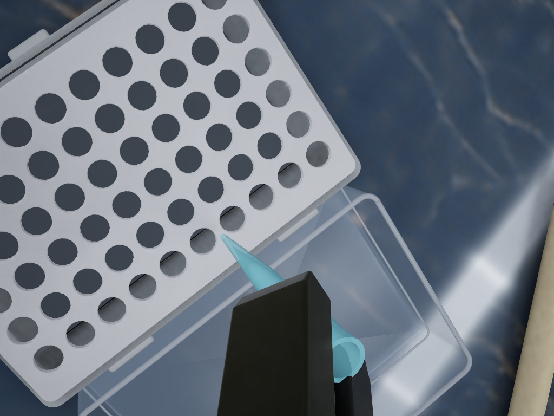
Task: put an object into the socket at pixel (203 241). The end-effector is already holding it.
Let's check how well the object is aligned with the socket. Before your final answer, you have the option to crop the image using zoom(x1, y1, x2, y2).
zoom(140, 180, 260, 300)
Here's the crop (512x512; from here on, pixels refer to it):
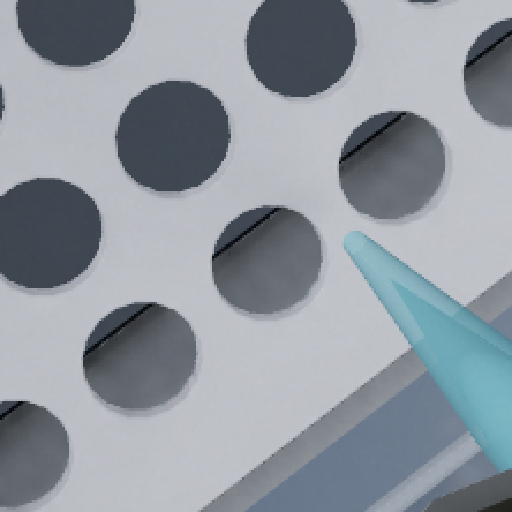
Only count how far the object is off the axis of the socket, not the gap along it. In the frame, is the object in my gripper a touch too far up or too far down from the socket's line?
up
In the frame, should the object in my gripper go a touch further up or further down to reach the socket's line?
down
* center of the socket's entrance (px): (270, 263)
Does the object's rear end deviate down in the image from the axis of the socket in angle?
yes
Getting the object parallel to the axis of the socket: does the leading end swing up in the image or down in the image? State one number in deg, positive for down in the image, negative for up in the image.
8
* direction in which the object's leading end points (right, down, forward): [-0.40, -0.28, 0.87]
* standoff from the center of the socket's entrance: 3.4 mm
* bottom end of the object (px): (354, 241)
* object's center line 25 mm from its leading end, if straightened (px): (441, 329)
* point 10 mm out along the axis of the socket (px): (296, 296)
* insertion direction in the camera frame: [-0.28, -0.16, 0.95]
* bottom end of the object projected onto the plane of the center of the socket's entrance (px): (344, 231)
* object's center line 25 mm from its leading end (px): (493, 382)
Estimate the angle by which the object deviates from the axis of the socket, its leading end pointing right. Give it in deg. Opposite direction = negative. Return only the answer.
-7
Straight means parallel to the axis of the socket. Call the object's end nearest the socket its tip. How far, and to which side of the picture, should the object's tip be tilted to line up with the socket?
7° to the right
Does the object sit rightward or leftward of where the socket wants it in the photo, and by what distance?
Rightward, 5.0 mm
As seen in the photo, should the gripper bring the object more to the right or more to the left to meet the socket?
It should bring it more to the left.
